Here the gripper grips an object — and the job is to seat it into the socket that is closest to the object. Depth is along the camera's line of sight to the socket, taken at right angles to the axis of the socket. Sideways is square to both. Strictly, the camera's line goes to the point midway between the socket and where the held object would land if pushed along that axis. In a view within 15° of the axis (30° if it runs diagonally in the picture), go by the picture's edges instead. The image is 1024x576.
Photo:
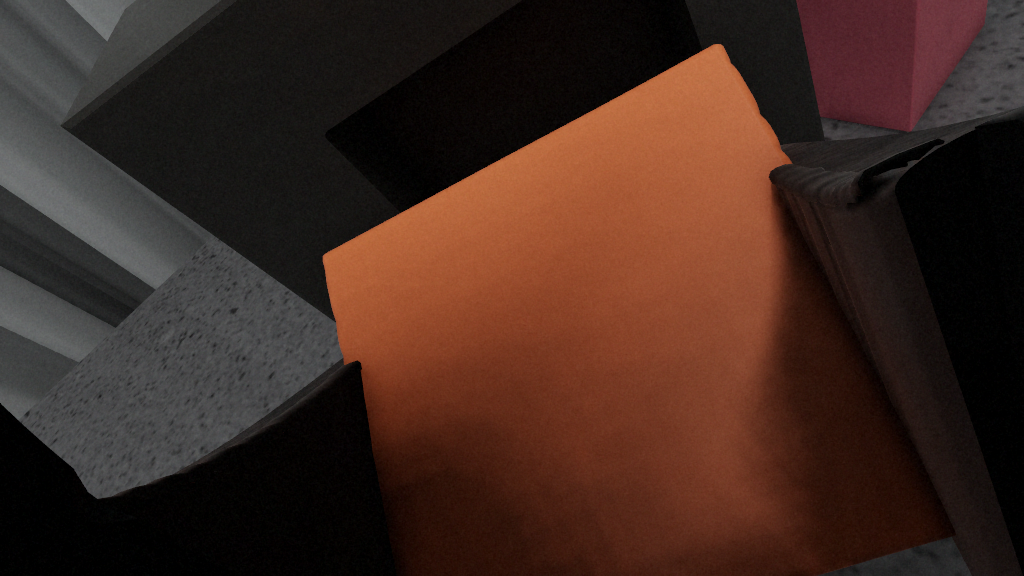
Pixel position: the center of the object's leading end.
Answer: [568, 231]

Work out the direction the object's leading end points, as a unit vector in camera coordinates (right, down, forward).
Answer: [-0.29, -0.87, 0.38]

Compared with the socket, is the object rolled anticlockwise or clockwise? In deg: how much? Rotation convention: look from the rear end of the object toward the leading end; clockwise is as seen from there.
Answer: 1° clockwise

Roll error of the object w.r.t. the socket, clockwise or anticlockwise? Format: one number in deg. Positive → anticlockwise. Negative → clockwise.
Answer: -1

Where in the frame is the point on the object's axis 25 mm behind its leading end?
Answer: [619, 360]

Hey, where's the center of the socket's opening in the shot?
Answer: [558, 159]

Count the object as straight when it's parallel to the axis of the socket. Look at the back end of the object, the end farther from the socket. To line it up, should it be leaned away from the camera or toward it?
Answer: Toward it

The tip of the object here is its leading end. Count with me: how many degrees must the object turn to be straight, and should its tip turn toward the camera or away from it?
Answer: 20 degrees, away from the camera.

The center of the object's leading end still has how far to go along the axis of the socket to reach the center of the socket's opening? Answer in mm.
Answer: 20.8 mm

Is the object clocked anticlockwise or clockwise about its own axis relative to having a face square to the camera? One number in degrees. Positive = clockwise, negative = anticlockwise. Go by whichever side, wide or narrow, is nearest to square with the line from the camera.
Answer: -10

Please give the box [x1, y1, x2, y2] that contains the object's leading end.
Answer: [317, 36, 749, 332]

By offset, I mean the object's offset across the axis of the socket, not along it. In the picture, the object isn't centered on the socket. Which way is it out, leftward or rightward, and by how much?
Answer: Leftward, 3.1 mm

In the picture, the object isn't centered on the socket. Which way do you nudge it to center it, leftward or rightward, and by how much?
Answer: Rightward, 3.1 mm
